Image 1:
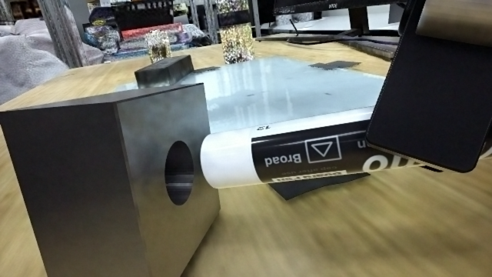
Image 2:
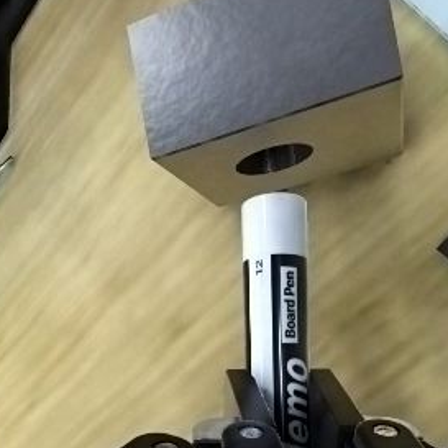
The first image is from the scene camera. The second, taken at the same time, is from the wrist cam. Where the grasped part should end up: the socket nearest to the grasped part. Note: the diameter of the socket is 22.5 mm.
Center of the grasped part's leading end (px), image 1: (213, 161)
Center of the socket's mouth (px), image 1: (180, 172)
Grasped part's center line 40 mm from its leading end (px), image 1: (338, 143)
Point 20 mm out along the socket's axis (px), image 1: (235, 171)
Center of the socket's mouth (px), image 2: (274, 160)
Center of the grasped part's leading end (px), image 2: (273, 203)
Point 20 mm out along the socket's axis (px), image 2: (286, 227)
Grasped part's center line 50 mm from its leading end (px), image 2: (277, 379)
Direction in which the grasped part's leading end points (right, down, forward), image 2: [0.00, -1.00, 0.10]
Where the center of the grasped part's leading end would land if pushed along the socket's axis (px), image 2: (265, 157)
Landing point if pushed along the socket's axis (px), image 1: (176, 162)
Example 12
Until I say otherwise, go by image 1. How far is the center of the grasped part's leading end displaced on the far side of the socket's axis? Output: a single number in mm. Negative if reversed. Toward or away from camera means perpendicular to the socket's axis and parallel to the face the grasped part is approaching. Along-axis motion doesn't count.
-3.0
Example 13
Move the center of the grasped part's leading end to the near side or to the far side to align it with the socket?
Far side
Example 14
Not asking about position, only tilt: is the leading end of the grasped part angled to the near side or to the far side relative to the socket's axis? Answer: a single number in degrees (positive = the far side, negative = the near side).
+10
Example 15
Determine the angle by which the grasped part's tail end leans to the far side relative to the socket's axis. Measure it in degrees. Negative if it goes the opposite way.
-10
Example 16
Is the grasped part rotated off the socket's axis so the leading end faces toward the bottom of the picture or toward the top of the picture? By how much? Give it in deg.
Down, 5 deg
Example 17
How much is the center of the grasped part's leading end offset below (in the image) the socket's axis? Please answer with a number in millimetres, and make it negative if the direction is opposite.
-3.6
